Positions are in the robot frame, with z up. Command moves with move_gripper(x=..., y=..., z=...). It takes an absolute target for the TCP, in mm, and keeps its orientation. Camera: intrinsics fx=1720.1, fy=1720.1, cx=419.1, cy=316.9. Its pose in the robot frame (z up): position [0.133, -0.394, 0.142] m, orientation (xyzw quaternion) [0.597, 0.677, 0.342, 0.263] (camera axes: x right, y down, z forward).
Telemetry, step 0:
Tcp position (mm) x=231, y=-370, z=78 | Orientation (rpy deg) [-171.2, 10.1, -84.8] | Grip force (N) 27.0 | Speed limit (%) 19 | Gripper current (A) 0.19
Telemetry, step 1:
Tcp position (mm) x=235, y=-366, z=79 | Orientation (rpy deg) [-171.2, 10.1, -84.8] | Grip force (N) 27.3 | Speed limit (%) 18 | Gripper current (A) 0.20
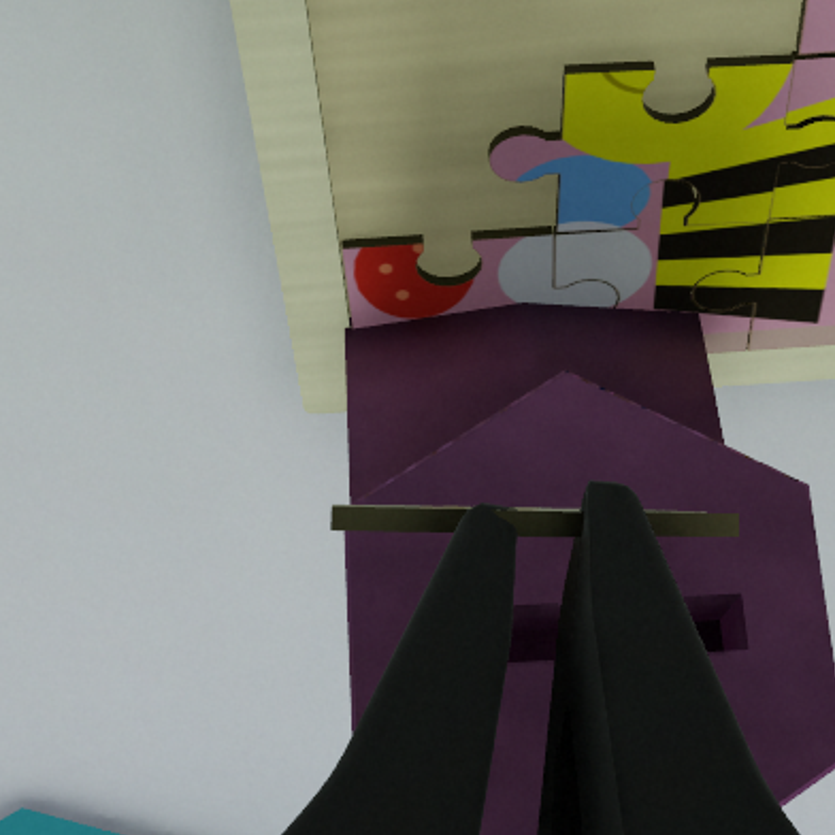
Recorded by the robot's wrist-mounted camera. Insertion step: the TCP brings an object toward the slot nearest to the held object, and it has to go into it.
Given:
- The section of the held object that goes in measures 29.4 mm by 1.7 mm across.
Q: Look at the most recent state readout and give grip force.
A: 27.3 N
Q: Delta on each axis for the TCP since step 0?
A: x=4, y=4, z=1
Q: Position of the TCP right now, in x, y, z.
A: x=235, y=-366, z=79
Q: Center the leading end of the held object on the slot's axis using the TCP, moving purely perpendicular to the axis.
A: move_gripper(x=235, y=-354, z=84)
